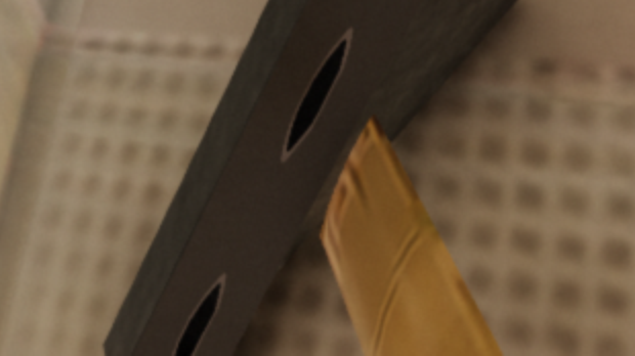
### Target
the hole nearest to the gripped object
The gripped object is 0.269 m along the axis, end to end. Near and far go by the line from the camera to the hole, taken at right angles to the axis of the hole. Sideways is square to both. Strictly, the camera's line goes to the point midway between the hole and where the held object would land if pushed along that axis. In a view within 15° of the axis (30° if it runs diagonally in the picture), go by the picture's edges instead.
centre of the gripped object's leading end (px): (346, 176)
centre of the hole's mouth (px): (315, 96)
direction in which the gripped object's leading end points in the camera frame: [-0.09, -0.31, 0.95]
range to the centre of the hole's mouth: 30.8 cm
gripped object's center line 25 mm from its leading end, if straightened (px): (385, 254)
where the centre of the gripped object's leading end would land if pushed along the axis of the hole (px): (316, 117)
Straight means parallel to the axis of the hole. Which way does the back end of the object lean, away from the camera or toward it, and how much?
Toward the camera, 13 degrees.
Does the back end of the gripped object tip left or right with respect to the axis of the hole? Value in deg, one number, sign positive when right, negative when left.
-1
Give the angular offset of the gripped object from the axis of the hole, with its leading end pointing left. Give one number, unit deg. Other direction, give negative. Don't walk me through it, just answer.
-1
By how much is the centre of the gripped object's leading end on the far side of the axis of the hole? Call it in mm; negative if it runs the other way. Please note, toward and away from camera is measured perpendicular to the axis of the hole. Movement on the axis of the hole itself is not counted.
6.1
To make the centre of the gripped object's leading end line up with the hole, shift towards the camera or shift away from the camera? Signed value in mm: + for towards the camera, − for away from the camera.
6.1
